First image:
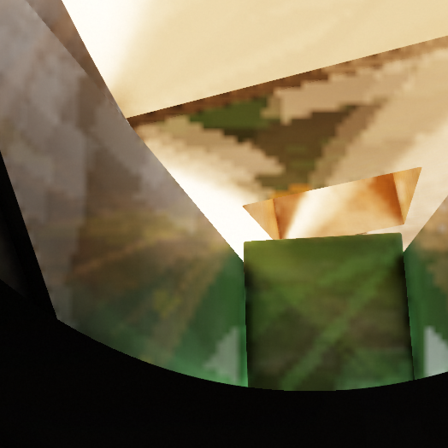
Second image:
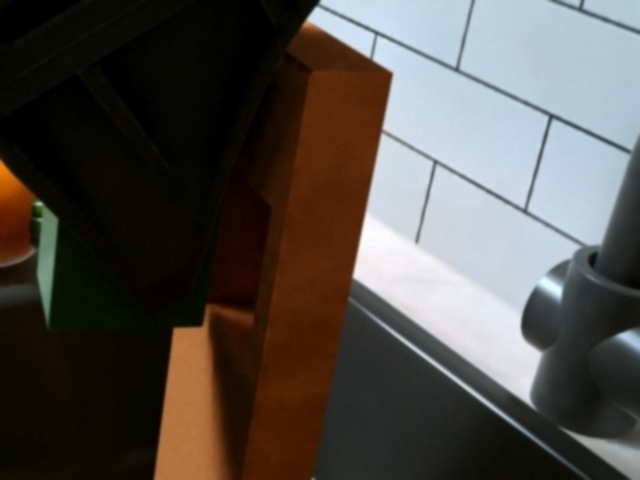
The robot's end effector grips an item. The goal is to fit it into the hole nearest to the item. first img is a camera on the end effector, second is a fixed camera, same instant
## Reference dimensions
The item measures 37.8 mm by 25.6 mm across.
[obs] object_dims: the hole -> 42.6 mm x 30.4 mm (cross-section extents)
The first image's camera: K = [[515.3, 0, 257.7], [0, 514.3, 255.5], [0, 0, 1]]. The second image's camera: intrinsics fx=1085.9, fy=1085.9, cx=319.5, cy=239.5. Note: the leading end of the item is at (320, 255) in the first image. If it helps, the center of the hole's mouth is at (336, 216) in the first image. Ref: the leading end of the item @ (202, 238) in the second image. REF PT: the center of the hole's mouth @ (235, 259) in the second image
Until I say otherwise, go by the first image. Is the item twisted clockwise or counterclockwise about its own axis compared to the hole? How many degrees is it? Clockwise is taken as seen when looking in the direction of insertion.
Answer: Clockwise, 6 deg
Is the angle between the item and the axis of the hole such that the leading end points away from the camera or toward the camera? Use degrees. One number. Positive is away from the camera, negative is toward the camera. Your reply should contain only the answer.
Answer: 0
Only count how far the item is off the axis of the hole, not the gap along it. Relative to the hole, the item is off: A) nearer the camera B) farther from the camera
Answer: A
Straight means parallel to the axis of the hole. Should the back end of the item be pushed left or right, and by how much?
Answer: Right, 7°
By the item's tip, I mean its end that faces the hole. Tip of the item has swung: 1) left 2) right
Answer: 2
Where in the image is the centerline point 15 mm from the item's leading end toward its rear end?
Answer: (324, 332)
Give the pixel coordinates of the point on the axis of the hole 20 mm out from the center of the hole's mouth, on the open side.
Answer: (355, 312)
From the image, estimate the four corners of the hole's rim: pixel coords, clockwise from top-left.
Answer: (241, 205), (422, 166), (404, 224), (281, 248)
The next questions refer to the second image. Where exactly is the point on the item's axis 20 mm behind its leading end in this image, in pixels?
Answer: (124, 238)
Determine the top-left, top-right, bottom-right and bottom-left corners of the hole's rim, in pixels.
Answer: (224, 160), (272, 207), (247, 360), (204, 304)
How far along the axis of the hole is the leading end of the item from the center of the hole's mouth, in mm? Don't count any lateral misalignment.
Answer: 8.1 mm
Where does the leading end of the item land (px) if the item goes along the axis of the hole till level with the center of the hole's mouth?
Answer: (231, 237)
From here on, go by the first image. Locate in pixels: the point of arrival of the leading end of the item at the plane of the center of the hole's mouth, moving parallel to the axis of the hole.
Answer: (312, 216)
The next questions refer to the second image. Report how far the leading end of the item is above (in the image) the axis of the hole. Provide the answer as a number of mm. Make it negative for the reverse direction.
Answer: 5.7
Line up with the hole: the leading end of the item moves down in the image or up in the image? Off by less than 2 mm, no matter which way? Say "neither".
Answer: Down
